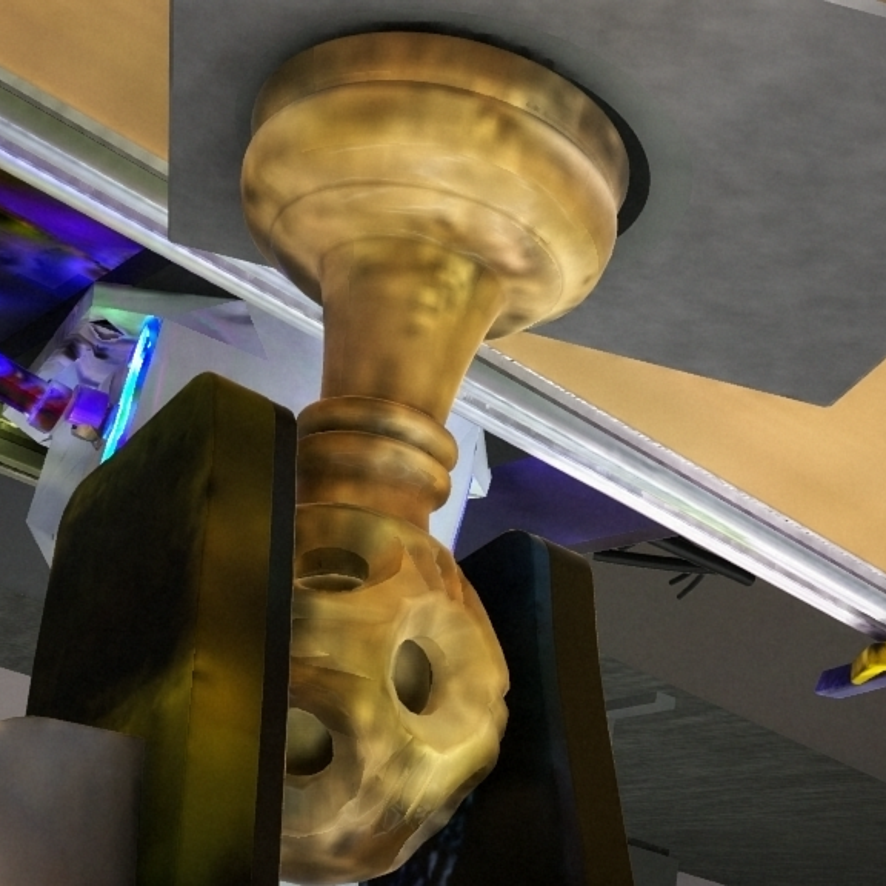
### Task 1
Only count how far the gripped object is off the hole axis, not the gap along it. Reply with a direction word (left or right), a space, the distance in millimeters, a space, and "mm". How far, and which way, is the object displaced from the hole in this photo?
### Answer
left 1.8 mm

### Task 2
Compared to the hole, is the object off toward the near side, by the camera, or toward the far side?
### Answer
Toward the near side, 2.5 mm.
